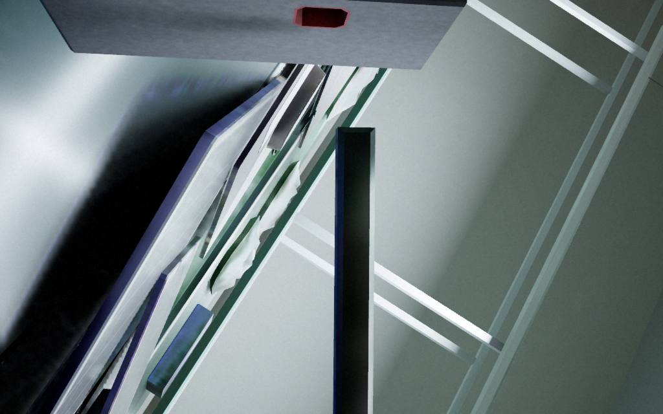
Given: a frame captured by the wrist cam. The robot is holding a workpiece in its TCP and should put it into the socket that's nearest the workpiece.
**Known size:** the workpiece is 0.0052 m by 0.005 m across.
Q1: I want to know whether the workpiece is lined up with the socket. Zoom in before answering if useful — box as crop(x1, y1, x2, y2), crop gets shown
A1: crop(170, 0, 570, 400)
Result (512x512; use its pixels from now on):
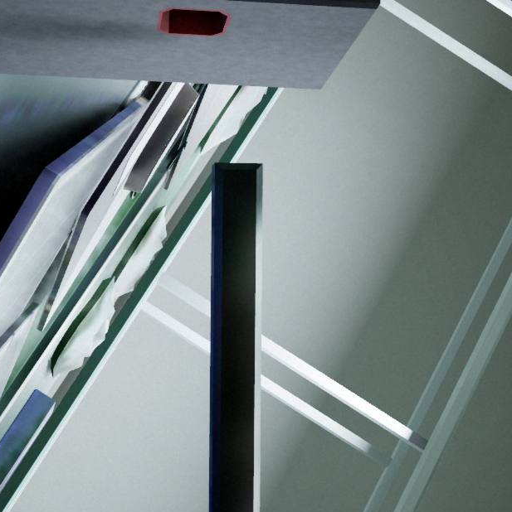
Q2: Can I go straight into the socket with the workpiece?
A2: Not yet. Swing the workpiece's rear end 9 degrees to the near side, pivoting on its leading end. Move the workpiece 5.0 mm left and 4.0 mm to the near side. Then guide it straight in.
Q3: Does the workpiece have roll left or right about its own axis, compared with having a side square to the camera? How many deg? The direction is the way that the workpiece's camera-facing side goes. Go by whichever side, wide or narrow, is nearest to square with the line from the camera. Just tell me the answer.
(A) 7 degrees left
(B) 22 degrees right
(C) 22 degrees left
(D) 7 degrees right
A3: D
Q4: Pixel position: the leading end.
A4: [237, 164]
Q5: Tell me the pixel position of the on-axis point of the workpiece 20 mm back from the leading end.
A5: [235, 346]
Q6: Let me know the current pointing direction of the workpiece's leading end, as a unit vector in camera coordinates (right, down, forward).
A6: [0.01, -1.00, 0.00]
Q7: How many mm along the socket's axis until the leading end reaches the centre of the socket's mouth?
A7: 14.7 mm
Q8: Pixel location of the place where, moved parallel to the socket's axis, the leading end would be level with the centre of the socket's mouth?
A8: [238, 37]
